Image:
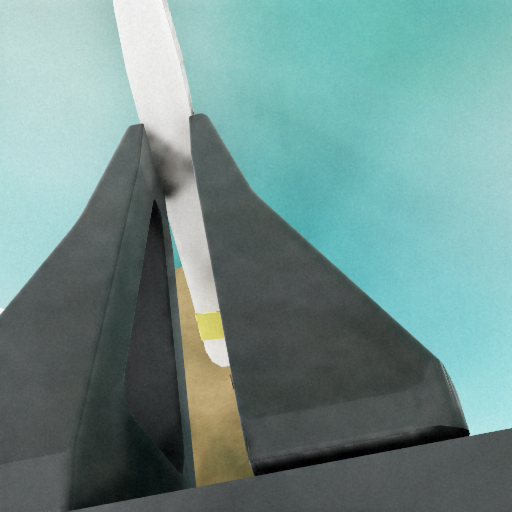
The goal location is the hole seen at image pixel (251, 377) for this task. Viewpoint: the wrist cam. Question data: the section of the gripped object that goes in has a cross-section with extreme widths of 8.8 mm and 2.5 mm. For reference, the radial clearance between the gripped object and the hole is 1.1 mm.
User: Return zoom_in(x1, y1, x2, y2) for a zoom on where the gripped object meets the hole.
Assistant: zoom_in(110, 250, 300, 440)
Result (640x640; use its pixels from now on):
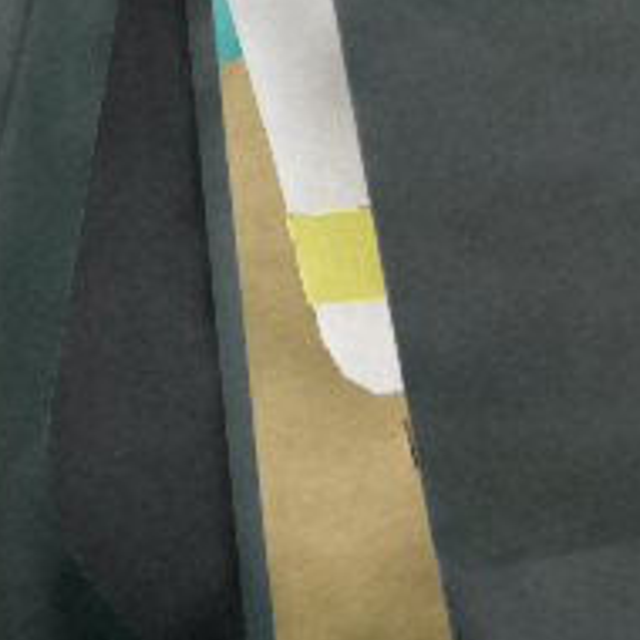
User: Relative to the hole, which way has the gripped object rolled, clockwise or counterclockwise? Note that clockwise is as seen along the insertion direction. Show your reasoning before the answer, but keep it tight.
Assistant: Across its leading end, its midline runs from (355, 385) to (427, 377)
Matched to the hole, that would run from (355, 388) to (427, 375)
So it's rolled about 6° clockwise
Final answer: Clockwise
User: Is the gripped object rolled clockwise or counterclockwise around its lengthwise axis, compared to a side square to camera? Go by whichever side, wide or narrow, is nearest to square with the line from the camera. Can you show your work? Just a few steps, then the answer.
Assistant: Across its leading end, its midline runs from (355, 385) to (427, 377)
Square to the camera, that would run from (356, 391) to (426, 372)
So it's rolled about 12° clockwise
Final answer: Clockwise
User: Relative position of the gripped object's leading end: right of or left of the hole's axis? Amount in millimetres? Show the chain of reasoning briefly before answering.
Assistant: Leading end at (391, 381), hole at (477, 430)
Gap along the axis ≈ 1.8 mm
Pushed straight in, it lands at (395, 396)
Its miss has a component of 70.3 px left
Scale that way ≈ 13.22 px/mm
Offset = 70.3 / 13.22 = 5.3 mm
Final answer: Left, 5.3 mm
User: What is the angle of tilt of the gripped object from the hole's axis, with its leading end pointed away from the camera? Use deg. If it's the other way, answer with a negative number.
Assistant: -3
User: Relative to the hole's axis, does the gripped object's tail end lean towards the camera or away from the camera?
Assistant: Away
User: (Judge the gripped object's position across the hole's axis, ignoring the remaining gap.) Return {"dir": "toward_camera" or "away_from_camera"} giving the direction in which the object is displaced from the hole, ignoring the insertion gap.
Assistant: {"dir": "away_from_camera"}
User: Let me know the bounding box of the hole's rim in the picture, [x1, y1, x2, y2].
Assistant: [401, 391, 554, 470]
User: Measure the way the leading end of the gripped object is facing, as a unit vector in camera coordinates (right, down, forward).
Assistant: [0.14, 0.79, 0.60]
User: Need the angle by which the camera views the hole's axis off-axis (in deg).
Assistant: 39°
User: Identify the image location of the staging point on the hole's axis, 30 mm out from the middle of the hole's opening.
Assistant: (407, 147)
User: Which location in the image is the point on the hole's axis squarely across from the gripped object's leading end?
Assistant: (473, 415)
